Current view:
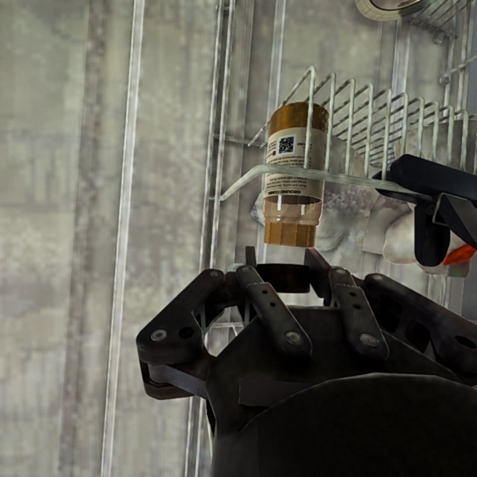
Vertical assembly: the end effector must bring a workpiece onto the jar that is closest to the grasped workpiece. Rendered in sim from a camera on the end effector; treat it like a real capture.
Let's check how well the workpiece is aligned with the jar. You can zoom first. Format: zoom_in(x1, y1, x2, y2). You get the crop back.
zoom_in(200, 220, 320, 340)
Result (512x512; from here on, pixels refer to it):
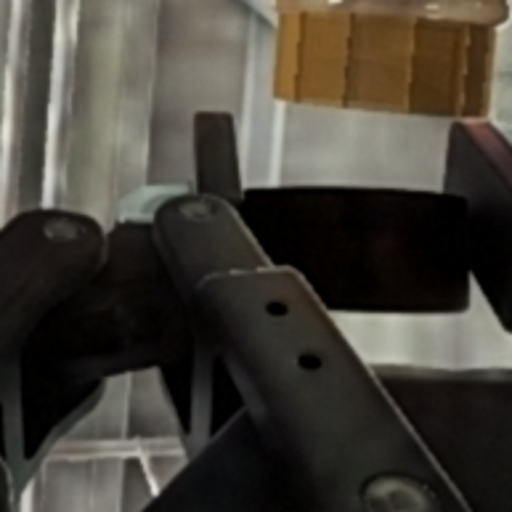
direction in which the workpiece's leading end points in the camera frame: [0.04, -0.98, 0.21]
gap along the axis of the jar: 17.3 mm

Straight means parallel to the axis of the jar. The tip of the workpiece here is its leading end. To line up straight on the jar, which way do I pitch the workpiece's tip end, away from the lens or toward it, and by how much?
Toward the lens, 13°
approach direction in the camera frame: [0.08, -1.00, -0.03]
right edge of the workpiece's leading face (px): [467, 200]
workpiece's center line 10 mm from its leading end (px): [341, 253]
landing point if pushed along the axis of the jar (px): [349, 105]

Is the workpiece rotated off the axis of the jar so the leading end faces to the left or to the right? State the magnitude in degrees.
left, 5°

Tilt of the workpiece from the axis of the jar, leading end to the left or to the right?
left
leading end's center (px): [341, 198]
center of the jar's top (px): [378, 107]
